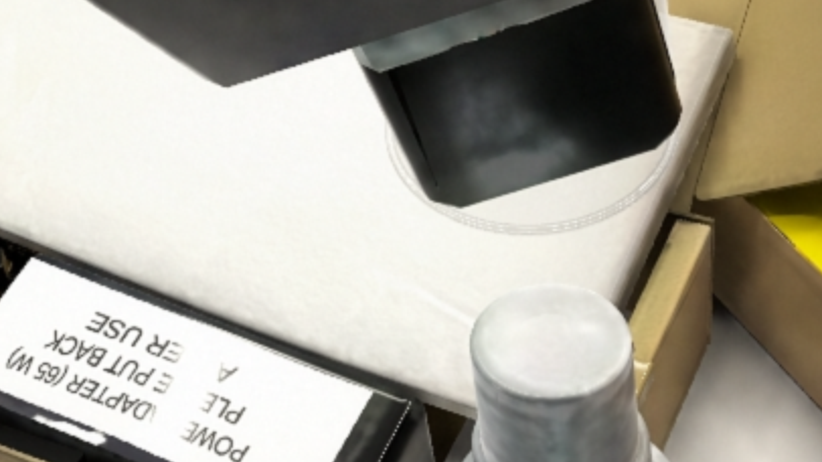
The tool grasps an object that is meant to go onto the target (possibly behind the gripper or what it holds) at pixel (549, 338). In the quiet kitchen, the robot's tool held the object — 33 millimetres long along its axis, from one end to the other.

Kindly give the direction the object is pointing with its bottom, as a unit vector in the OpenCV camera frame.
[0.19, 0.67, 0.72]
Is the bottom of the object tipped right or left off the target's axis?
Left
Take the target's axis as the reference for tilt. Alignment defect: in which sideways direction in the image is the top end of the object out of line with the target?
Right
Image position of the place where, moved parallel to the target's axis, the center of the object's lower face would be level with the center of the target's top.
(549, 349)
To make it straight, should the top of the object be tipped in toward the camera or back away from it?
It should be tipped 6 degrees back away from the camera.
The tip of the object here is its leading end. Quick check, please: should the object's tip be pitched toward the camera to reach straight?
Yes
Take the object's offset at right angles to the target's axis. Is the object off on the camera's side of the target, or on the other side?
the camera's side
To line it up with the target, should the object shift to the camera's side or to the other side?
the other side
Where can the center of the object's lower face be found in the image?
(528, 125)
